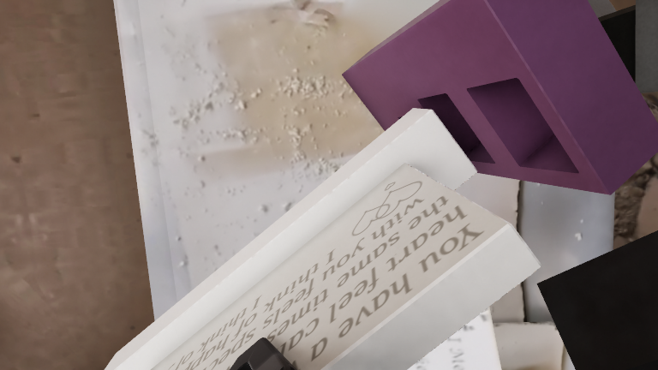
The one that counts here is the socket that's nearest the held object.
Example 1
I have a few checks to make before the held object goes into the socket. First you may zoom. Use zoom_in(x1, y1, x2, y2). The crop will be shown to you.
zoom_in(270, 30, 570, 330)
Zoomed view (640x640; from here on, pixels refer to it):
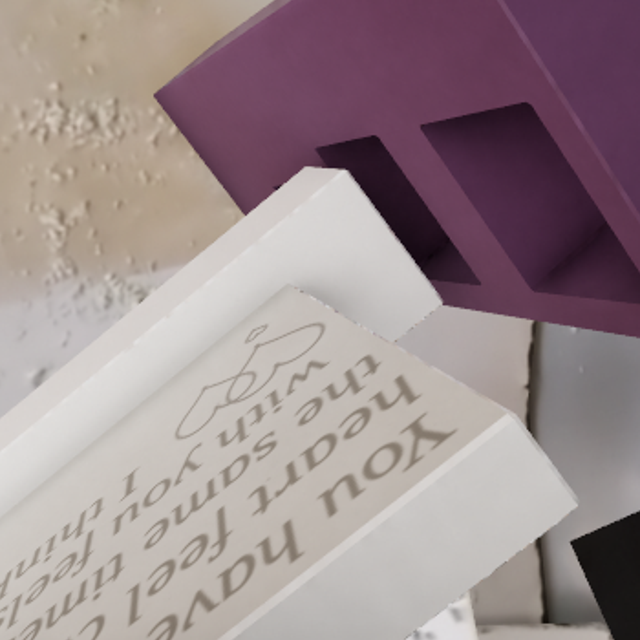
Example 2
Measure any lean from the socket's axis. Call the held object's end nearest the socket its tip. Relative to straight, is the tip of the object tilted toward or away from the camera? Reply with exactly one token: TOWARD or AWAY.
TOWARD
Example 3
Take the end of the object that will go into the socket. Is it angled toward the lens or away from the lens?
Toward the lens
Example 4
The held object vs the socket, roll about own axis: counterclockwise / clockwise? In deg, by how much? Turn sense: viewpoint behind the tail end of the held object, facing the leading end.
0°
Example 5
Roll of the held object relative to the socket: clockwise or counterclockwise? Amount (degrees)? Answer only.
0°
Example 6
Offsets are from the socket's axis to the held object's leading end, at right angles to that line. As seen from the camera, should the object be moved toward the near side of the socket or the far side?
near
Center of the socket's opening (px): (393,213)
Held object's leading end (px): (373,230)
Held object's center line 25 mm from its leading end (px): (303,286)
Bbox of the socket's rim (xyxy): [313, 134, 483, 285]
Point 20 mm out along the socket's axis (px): (340,259)
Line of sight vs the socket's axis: 68°
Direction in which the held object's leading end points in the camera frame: [0.77, -0.63, -0.07]
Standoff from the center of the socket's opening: 6.5 mm
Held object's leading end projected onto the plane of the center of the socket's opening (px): (389,215)
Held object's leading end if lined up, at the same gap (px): (376,228)
